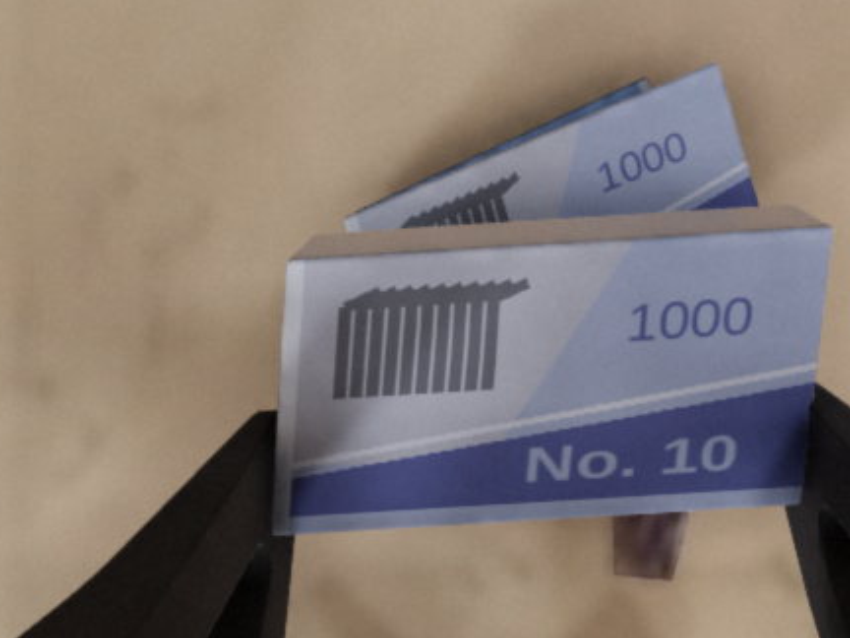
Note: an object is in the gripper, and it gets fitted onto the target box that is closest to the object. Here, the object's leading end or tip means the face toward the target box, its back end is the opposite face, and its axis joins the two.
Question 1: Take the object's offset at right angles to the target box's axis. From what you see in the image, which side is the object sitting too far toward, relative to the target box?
The left

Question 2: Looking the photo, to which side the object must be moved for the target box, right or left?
Right

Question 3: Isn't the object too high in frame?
No

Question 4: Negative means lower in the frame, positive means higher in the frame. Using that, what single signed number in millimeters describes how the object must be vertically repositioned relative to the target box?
+11 mm

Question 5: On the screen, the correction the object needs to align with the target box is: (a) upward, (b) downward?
(a) upward

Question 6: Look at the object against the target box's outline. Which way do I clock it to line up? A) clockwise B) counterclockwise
B

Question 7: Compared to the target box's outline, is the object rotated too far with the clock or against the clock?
with

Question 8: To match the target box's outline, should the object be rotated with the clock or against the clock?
against

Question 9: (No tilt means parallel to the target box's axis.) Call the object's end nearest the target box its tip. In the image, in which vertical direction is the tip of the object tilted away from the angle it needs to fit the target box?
Up

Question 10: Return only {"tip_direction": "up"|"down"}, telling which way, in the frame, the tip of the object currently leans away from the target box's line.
{"tip_direction": "up"}

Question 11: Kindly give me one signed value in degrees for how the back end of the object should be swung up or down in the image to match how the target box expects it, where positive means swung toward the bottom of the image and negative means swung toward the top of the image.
-9°
